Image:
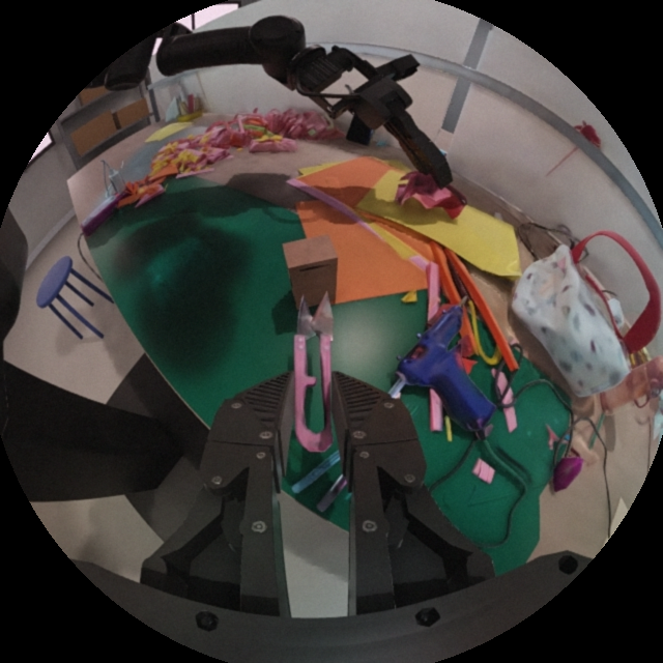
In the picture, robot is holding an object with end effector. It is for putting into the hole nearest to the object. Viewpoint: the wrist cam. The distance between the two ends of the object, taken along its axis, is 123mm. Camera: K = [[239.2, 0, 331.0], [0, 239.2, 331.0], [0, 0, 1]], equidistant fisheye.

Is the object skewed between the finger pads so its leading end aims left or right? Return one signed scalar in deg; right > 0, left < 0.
0

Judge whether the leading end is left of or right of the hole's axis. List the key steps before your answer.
Leading end at (315, 291), hole at (314, 267)
Gap along the axis ≈ 24.4 mm
Pushed straight in, it lands at (308, 270)
Its miss has a component of 7.0 px left
Scale that way ≈ 1.14 px/mm
Offset = 7.0 / 1.14 = 6.1 mm
Final answer: left

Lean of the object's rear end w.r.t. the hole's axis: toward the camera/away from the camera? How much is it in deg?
9° toward

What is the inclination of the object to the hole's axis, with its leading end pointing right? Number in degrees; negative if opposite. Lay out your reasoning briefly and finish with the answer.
Leading end at (315, 291)
50 mm back along its center line: (315, 345)
If it were straight, that would be at (332, 346)
The difference has a component of 15.2 px left
At about 1.39 px/mm, that's 15.2 / 1.39 = 10.9 mm
Its rear end leans asin(10.9 / 50) = 13° that way, so its leading end points right
Final answer: +13

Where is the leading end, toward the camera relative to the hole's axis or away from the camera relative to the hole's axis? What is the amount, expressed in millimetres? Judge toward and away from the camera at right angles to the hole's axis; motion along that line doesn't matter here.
0.6 mm away

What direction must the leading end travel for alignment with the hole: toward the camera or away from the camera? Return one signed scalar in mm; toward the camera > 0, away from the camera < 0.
+0.6

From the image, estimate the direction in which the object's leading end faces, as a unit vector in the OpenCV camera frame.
[-0.04, -0.85, 0.52]

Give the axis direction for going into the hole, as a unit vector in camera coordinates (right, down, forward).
[-0.28, -0.87, 0.40]

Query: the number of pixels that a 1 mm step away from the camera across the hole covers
0.7
